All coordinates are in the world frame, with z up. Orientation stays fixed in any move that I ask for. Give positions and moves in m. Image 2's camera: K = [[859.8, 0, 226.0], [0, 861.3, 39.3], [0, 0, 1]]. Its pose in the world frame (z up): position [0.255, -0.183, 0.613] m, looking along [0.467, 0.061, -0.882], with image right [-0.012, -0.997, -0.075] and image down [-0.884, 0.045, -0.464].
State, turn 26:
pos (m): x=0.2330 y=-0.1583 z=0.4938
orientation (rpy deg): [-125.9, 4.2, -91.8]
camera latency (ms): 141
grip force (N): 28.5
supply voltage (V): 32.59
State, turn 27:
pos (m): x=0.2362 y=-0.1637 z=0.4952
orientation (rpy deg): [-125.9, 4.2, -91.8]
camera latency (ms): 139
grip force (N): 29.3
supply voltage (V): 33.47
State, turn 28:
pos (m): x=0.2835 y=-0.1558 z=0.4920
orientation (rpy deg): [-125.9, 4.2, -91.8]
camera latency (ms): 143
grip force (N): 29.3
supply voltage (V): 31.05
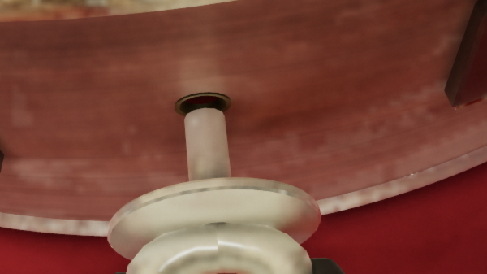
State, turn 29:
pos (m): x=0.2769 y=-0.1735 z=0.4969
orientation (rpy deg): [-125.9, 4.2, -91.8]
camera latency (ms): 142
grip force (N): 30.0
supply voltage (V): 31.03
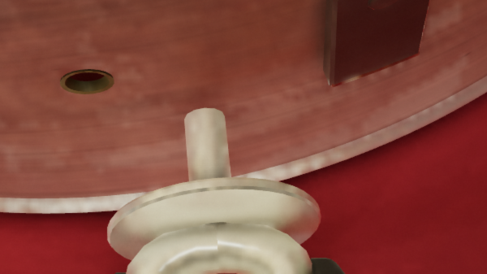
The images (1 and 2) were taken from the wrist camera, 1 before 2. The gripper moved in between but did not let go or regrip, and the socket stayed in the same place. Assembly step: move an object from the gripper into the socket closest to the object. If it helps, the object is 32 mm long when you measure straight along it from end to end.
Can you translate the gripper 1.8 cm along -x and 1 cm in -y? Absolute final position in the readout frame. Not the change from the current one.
x=0.2589 y=-0.1835 z=0.4969
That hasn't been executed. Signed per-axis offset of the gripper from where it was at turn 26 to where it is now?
x=0.0439 y=-0.0152 z=0.0031
